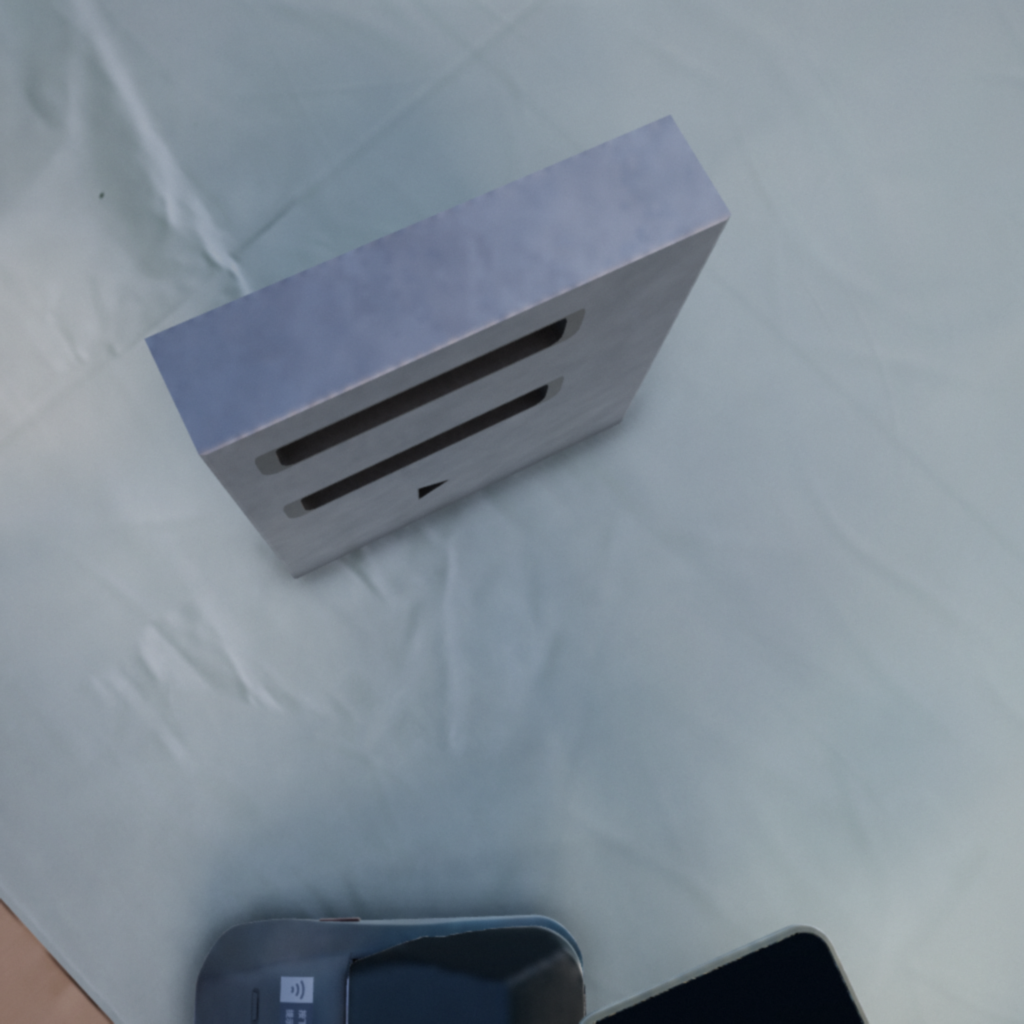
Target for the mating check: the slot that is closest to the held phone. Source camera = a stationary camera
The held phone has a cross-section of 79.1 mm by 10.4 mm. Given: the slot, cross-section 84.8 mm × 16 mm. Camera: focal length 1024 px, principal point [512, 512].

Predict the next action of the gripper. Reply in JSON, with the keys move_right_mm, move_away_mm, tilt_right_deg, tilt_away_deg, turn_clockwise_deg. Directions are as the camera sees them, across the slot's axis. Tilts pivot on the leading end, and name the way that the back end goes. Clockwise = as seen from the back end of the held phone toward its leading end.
{"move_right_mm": 1.4, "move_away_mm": -0.9, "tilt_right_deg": 5, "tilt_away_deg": 10, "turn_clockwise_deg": 0}
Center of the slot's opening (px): [427, 448]
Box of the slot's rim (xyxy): [301, 386, 547, 508]
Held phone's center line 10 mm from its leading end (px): [706, 1004]
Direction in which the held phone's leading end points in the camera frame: [-0.36, -0.86, 0.35]
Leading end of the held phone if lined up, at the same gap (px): [696, 966]
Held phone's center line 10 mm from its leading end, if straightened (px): [709, 1002]
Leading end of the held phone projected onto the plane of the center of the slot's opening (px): [423, 450]
